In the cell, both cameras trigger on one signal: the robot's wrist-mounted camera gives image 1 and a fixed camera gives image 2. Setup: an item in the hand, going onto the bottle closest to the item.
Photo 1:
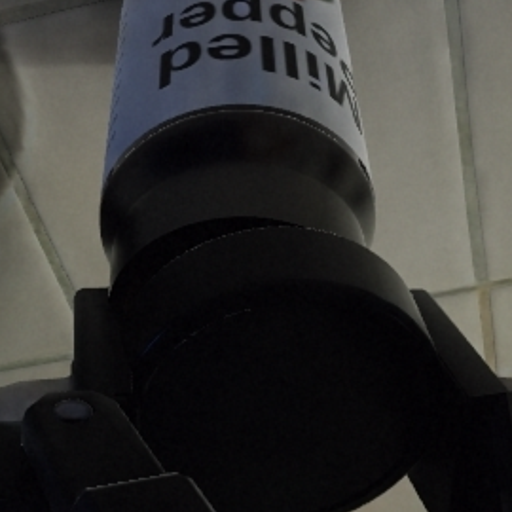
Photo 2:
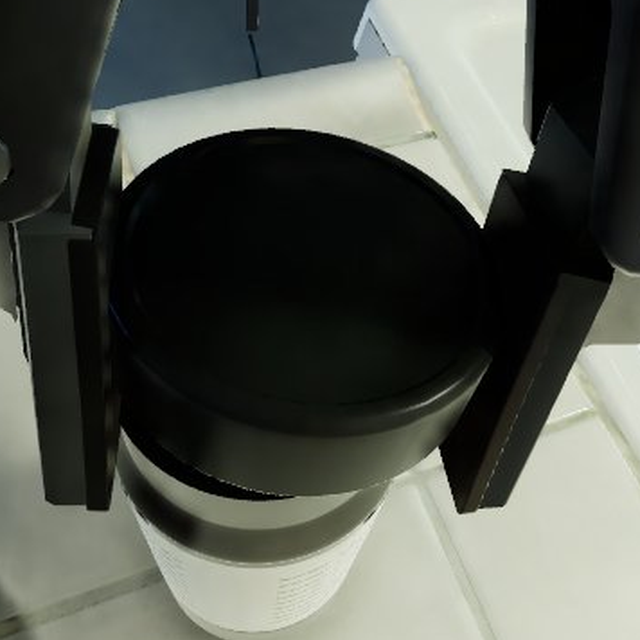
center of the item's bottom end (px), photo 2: (296, 332)
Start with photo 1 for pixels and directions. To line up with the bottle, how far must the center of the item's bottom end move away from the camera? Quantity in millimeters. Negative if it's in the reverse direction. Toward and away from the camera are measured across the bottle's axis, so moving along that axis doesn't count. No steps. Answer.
-1.2
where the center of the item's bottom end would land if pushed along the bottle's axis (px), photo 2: (293, 357)
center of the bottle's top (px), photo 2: (263, 352)
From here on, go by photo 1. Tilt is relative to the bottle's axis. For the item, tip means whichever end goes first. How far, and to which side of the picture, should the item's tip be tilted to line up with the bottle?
6° to the right
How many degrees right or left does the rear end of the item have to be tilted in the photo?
6° left.
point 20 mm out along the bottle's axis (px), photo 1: (242, 423)
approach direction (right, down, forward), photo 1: [0.04, -0.69, 0.73]
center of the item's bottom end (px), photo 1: (266, 355)
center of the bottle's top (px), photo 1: (239, 318)
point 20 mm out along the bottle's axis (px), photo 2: (266, 264)
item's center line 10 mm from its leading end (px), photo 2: (308, 277)
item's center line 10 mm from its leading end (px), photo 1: (277, 401)
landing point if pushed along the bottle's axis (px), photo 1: (265, 323)
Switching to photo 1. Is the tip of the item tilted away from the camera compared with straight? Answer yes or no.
yes
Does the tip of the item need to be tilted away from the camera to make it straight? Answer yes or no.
no
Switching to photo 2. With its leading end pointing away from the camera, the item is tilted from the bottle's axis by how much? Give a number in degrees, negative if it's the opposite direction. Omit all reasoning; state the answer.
-9
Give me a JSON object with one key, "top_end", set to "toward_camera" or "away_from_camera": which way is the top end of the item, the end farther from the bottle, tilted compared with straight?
{"top_end": "away_from_camera"}
